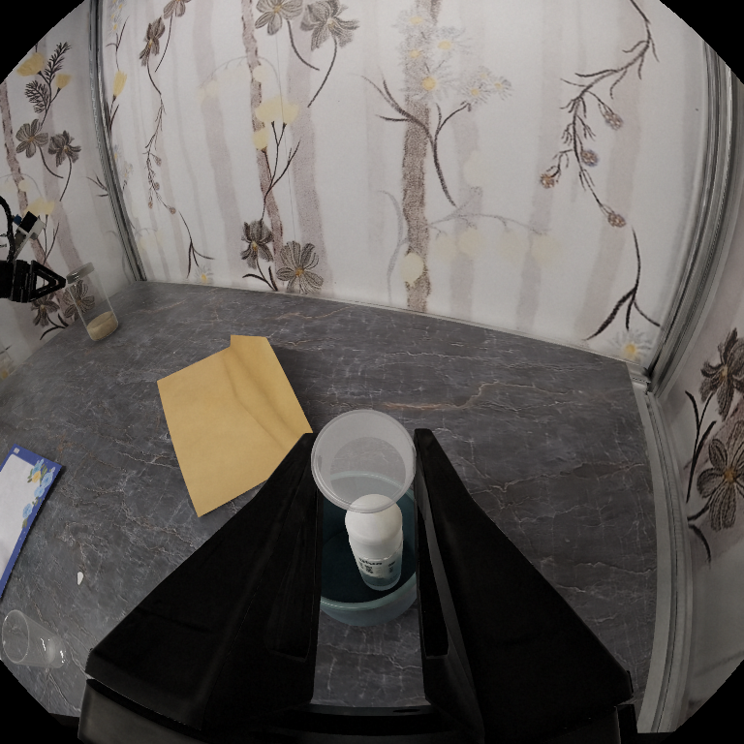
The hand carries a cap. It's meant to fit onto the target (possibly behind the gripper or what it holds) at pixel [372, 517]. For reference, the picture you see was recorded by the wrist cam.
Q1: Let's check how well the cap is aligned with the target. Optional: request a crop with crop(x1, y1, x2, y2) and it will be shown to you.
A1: crop(230, 380, 490, 640)
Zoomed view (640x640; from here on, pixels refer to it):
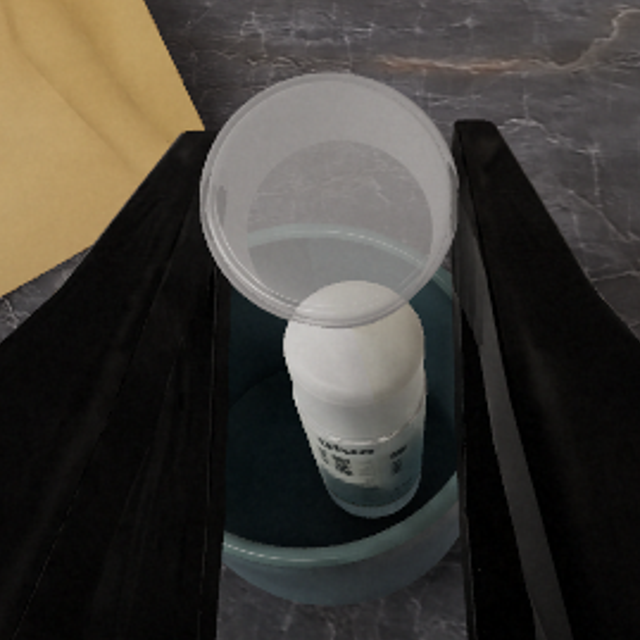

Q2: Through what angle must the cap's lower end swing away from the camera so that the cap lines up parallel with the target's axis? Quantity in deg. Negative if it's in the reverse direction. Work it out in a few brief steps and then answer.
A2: If it were straight, the cap would be seen about 33° from end-on
It's seen about 8° from end-on
Its top leans 33 - 8 = 25° nearer to the camera, so its lower end points further from the camera
Final answer: -25

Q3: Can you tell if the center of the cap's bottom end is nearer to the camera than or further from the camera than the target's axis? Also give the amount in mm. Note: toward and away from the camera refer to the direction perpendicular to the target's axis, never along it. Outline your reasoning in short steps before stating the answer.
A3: Lower end at (339, 230), target at (351, 338)
Gap along the axis ≈ 31.9 mm
Pushed straight on, it lands at (352, 335)
Its miss has a component of 2.1 px further from the camera
Scale that way ≈ 5.47 px/mm
Offset = 2.1 / 5.47 = 0.4 mm
Final answer: further, 0.4 mm

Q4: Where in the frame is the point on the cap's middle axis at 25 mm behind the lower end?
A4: (329, 198)

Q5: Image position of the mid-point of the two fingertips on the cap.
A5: (336, 178)

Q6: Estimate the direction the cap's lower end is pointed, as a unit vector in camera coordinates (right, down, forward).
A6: [0.03, 0.43, 0.90]

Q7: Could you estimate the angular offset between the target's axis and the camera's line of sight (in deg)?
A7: 25°
